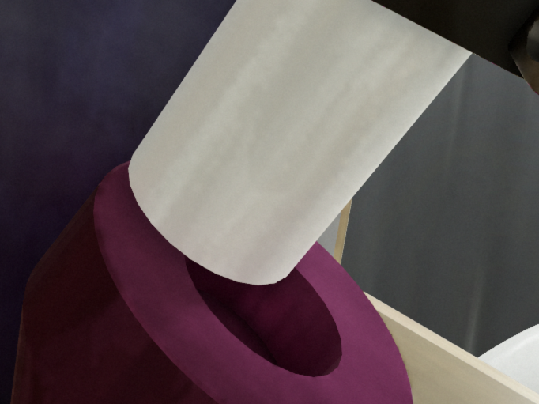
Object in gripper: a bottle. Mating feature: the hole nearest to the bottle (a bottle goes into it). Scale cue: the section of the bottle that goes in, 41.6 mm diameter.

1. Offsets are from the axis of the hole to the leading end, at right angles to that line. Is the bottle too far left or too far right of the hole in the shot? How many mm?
Left, 20.3 mm
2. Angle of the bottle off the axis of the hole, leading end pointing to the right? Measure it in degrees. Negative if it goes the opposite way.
+3
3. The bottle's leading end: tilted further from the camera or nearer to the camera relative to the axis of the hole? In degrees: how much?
5° further
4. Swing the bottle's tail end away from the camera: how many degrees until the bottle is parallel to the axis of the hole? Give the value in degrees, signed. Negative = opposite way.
+5
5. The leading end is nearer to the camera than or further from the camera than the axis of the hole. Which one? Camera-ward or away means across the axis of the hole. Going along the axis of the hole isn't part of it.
further
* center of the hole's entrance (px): [265, 296]
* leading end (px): [212, 212]
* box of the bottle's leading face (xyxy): [127, 143, 293, 286]
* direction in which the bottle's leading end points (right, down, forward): [-0.55, 0.68, 0.47]
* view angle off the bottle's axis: 60°
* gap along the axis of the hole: 6.3 mm
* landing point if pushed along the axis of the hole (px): [195, 232]
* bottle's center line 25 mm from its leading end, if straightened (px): [285, 127]
